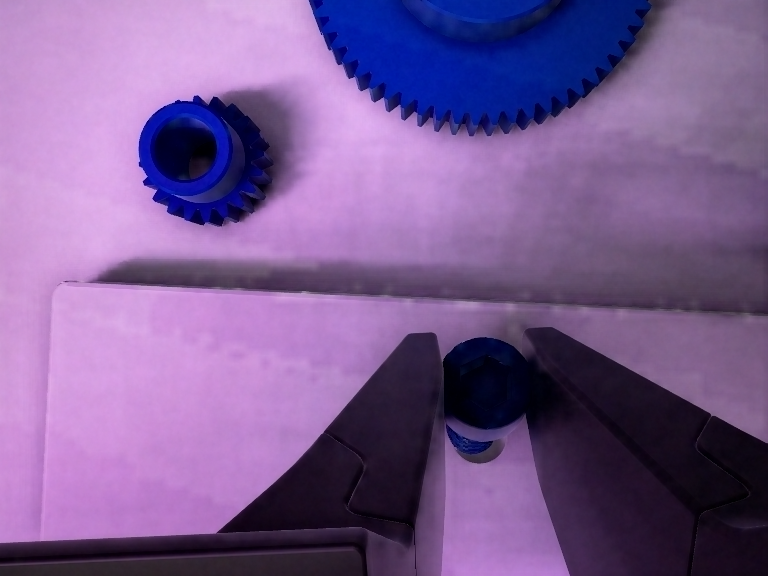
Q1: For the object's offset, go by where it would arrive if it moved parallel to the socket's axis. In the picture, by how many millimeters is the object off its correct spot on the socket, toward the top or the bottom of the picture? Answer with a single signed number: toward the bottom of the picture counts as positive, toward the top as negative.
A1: -2 mm
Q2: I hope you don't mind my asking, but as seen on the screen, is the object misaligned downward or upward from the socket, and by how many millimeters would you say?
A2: Upward, 2 mm
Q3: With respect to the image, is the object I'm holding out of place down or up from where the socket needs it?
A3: up
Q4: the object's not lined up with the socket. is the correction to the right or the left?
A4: to the right
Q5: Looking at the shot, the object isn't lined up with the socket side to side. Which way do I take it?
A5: Right
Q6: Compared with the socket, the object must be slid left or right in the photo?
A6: Right
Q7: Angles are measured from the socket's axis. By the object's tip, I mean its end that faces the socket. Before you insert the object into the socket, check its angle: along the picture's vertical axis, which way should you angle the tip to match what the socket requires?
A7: Up
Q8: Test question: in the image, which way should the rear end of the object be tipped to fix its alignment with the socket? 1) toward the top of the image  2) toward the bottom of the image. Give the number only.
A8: 2
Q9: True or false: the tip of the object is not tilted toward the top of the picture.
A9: True
